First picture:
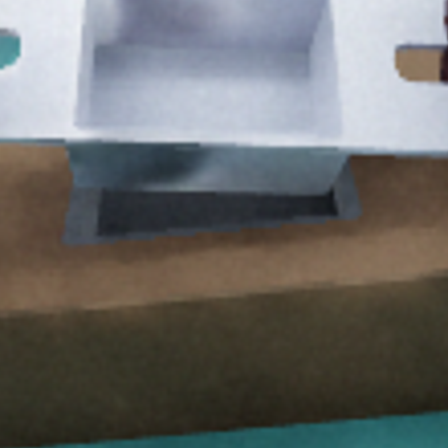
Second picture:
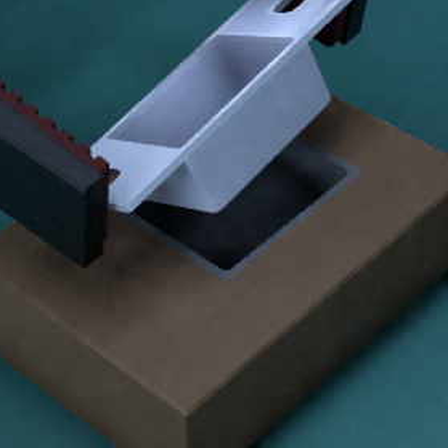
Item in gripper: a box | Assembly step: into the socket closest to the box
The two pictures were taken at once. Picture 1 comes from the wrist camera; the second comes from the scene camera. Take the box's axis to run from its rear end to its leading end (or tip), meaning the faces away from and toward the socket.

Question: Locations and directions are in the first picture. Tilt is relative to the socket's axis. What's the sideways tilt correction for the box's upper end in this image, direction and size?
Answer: Left, 7.5°

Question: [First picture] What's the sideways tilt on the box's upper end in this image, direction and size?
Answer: Right, 7.5°

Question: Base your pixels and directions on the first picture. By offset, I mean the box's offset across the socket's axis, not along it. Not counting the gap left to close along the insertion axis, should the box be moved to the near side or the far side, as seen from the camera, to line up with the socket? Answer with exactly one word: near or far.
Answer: far

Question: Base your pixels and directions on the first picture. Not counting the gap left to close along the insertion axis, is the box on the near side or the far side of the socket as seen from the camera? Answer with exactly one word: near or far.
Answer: near

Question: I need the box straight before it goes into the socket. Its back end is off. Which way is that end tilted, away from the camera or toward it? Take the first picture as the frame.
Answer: Toward the camera.
